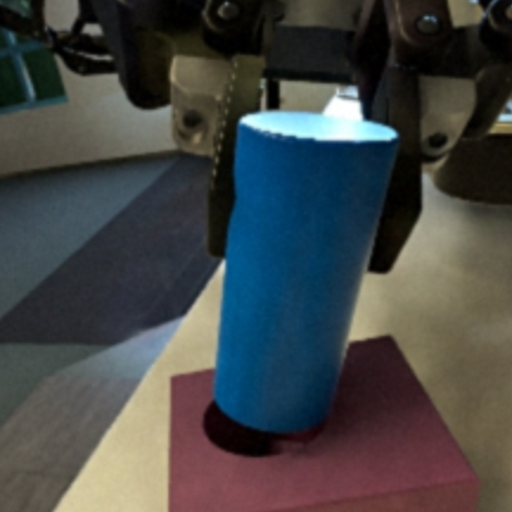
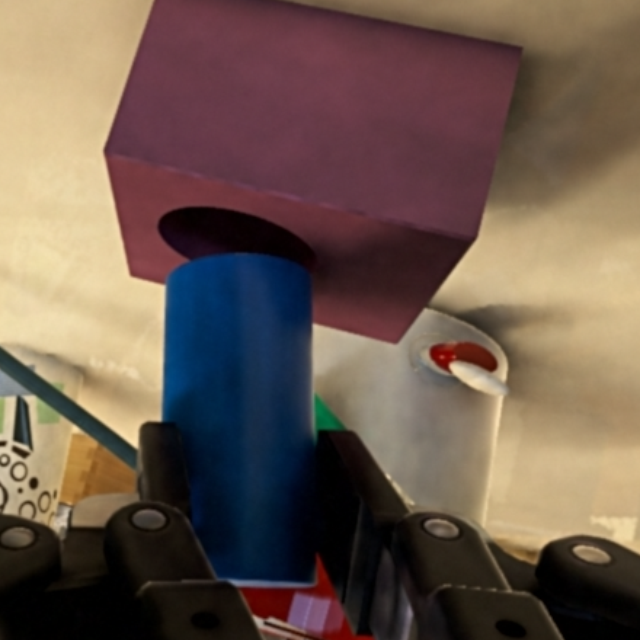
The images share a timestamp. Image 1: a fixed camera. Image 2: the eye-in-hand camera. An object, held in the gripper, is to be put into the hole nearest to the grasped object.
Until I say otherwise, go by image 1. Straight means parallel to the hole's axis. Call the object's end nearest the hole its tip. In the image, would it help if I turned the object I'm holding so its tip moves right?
Yes
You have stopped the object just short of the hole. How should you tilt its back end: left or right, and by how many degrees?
Left, 15°
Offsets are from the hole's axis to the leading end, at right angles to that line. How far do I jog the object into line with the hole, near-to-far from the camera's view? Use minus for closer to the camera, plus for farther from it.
+2 mm
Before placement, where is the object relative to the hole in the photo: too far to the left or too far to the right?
It's too far to the right.
